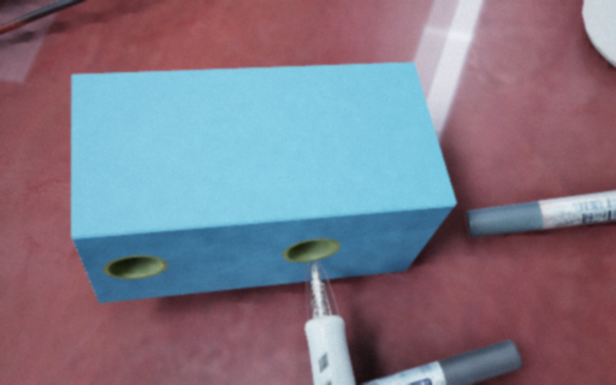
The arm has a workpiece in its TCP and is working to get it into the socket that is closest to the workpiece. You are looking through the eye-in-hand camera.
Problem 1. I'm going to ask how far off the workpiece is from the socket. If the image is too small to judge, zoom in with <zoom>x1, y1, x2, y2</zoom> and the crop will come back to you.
<zoom>210, 175, 420, 385</zoom>
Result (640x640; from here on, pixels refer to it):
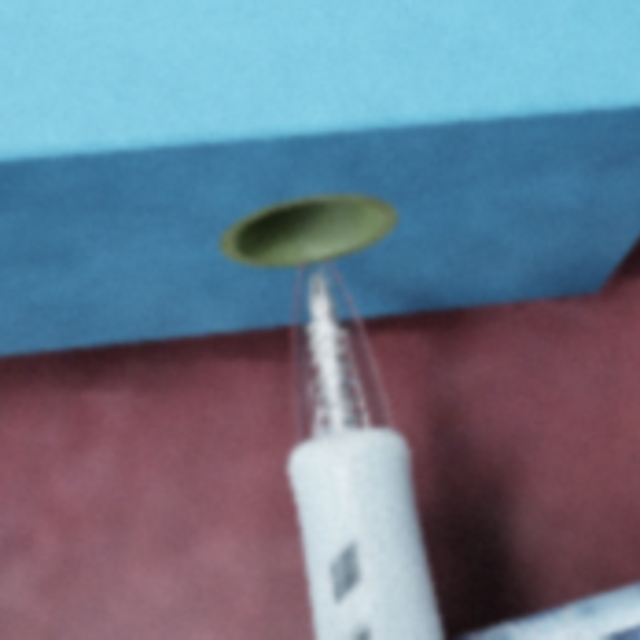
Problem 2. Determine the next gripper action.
Tilt the workpiece's back end 2 degrees toward the camera, pivoting on its leading end. Move the workpiece 5 mm toward the camera. Then slide it straight in.
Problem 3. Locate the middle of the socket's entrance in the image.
(308, 232)
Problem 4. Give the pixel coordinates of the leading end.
(314, 262)
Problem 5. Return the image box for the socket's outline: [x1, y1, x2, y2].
[233, 200, 384, 262]
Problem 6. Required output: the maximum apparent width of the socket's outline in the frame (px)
154 px
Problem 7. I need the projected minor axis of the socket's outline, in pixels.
56 px
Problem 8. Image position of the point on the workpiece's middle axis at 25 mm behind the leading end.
(361, 530)
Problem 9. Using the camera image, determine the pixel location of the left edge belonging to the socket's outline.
(233, 245)
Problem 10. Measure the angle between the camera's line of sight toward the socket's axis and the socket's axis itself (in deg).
68 degrees
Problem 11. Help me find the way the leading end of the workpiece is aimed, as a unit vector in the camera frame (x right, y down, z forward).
[-0.16, -0.89, 0.42]
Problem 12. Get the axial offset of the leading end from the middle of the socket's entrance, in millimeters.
1 mm
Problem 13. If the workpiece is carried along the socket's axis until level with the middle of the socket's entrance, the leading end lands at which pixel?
(312, 249)
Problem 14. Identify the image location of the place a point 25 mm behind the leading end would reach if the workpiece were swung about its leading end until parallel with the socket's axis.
(363, 528)
